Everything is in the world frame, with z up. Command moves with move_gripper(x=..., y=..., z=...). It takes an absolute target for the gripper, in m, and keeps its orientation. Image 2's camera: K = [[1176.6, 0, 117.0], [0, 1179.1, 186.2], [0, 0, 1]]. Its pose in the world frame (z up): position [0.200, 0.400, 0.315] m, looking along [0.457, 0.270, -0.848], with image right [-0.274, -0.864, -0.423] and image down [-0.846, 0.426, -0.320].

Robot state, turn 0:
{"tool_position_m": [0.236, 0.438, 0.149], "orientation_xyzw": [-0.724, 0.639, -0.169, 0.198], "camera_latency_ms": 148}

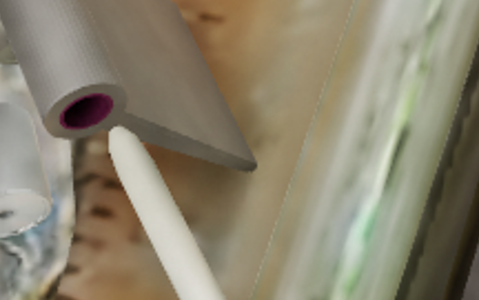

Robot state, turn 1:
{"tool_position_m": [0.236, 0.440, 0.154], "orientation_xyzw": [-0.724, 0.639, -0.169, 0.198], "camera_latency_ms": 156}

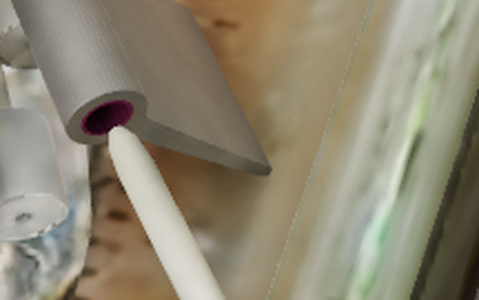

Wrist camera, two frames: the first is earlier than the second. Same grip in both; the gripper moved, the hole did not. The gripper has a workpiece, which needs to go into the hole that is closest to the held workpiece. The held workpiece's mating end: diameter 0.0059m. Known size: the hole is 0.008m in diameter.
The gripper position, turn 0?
[0.236, 0.438, 0.149]
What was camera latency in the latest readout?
156 ms
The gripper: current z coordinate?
0.154
